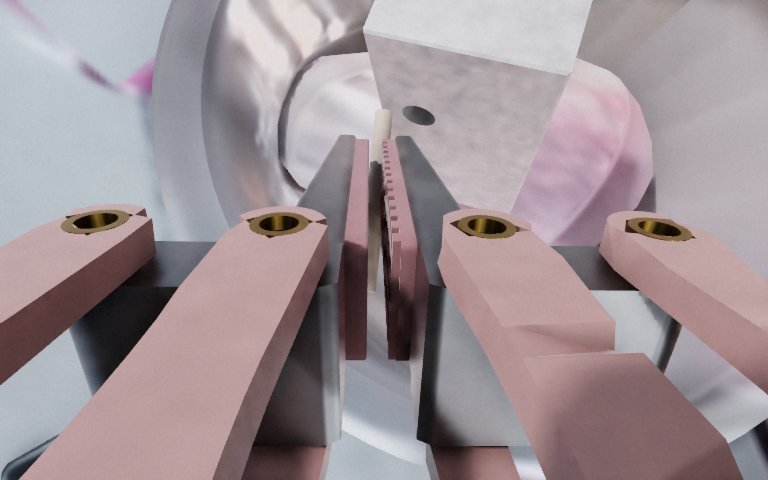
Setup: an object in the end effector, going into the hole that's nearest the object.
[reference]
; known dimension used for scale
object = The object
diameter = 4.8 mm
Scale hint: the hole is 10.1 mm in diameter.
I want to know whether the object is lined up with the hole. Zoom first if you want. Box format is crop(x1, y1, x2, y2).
crop(230, 50, 480, 300)
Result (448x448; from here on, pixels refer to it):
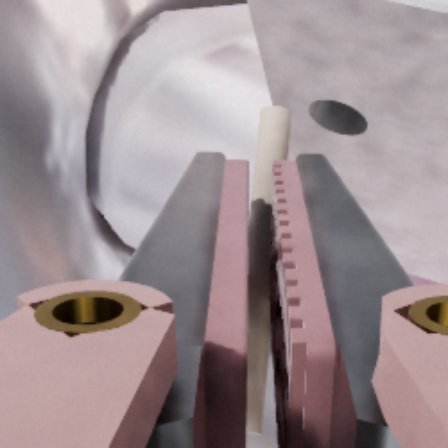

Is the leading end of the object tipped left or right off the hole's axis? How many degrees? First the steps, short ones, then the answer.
Leading end at (275, 113)
30 mm back along its center line: (256, 306)
If it were straight, that would be at (206, 294)
The difference has a component of 51.6 px right
At about 7.03 px/mm, that's 51.6 / 7.03 = 7.3 mm
Its rear end leans asin(7.3 / 30) = 14° that way, so its leading end points left
So: Left, 14°

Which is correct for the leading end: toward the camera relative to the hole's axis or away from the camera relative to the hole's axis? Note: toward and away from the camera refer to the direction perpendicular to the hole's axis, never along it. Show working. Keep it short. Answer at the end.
Leading end at (275, 113), hole at (337, 118)
Gap along the axis ≈ 7.5 mm
Pushed straight in, it lands at (292, 71)
Its miss has a component of 27.1 px toward the camera
Scale that way ≈ 3.2 px/mm
Offset = 27.1 / 3.2 = 8.5 mm
So: Toward

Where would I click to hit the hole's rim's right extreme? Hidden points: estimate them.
(366, 129)

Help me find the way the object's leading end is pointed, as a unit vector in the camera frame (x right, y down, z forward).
[0.09, -0.98, 0.20]
